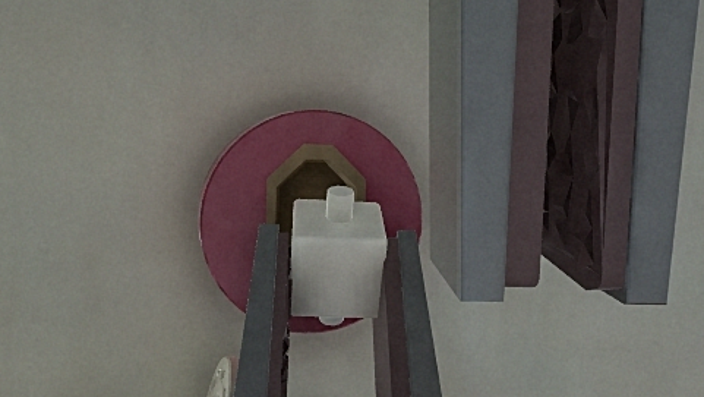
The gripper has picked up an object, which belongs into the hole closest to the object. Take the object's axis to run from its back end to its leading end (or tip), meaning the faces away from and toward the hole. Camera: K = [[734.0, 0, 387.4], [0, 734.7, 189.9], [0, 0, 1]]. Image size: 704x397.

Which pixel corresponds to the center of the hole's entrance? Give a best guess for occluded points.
(316, 223)
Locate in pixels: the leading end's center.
(334, 237)
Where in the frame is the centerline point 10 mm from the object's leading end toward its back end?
(336, 260)
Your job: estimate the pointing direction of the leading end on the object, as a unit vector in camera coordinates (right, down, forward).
[-0.10, -0.39, 0.91]
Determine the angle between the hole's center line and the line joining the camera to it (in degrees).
13
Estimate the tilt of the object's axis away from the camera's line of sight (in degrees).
27
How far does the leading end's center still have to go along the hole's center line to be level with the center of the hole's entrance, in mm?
Hard to tell when looking along the axis: about 14 to 32 mm. A side view would help.
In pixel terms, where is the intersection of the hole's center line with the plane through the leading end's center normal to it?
(335, 236)
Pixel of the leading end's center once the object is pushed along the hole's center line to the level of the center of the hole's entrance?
(315, 223)
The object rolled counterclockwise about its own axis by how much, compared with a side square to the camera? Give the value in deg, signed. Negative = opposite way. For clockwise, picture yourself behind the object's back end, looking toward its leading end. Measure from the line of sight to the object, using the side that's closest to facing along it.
-7
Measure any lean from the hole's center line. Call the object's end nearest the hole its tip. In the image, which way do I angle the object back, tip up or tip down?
Tip down
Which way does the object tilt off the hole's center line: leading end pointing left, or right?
Right
